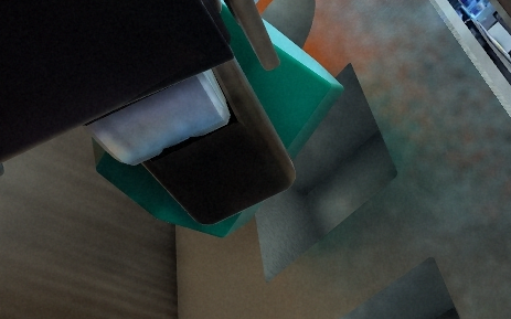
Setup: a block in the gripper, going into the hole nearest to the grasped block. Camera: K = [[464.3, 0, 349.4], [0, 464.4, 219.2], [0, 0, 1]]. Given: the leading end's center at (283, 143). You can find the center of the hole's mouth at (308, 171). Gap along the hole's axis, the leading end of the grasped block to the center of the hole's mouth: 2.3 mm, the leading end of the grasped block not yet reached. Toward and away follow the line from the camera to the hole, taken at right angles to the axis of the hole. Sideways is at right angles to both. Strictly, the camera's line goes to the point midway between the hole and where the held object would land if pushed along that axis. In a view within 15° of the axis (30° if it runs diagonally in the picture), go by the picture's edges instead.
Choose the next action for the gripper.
Twist the block 16° clockwise, as seen from its tail end. Shift the block 3.2 mm down in the image and 11.6 mm closer to the camera. Then guide it straight in.

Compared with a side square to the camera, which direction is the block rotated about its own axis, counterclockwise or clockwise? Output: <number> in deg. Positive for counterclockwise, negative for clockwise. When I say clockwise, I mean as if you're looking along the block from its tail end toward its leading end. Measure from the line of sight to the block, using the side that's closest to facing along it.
-16
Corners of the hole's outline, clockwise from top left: (350, 61), (398, 174), (266, 284), (247, 169)
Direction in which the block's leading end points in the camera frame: [0.67, 0.28, 0.69]
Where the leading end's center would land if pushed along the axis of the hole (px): (290, 147)
